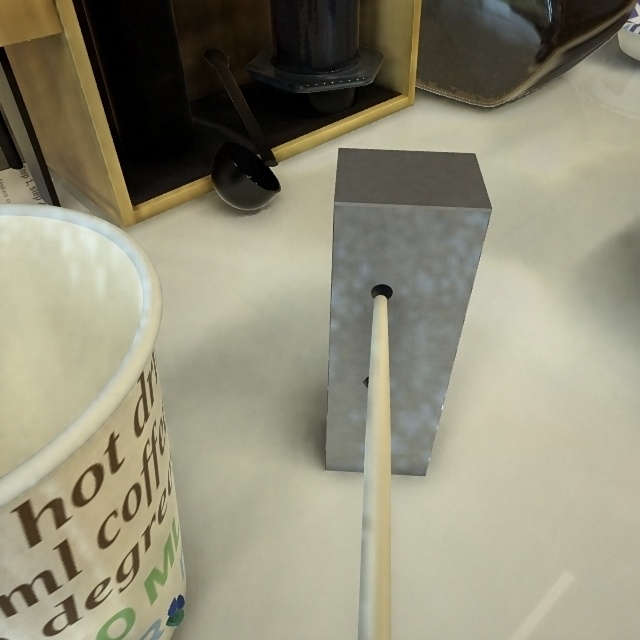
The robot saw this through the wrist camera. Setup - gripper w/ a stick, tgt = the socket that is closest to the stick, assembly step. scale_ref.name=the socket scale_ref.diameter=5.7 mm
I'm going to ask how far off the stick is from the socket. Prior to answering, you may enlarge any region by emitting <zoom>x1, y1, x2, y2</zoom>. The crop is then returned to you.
<zoom>320, 250, 420, 350</zoom>
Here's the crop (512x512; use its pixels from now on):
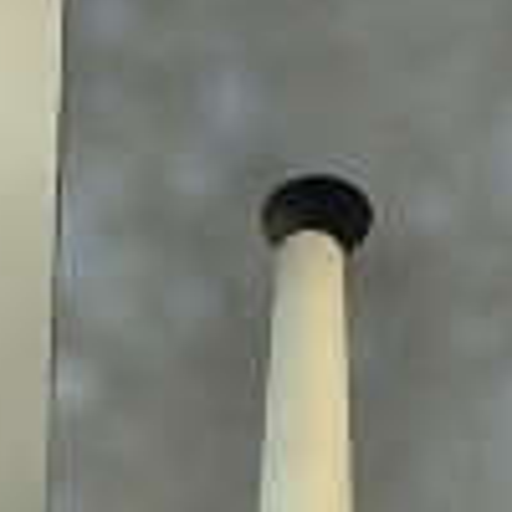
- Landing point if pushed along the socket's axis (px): (309, 249)
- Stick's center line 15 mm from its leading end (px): (306, 451)
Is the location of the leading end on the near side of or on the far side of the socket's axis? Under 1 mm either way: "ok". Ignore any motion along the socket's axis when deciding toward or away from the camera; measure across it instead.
Far side
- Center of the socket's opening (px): (316, 218)
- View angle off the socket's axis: 39 degrees
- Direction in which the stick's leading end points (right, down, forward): [0.09, -0.66, 0.75]
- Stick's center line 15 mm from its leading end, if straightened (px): (315, 454)
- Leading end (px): (309, 251)
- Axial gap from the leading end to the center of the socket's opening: 0.2 mm
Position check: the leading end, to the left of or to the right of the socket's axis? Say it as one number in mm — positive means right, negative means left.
-0.4
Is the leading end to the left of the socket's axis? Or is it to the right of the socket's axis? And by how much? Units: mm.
Left, 0.4 mm
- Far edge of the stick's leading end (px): (310, 276)
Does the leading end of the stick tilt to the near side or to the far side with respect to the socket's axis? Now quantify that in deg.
Far side, 1 degree
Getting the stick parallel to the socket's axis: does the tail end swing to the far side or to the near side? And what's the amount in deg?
Far side, 1 degree
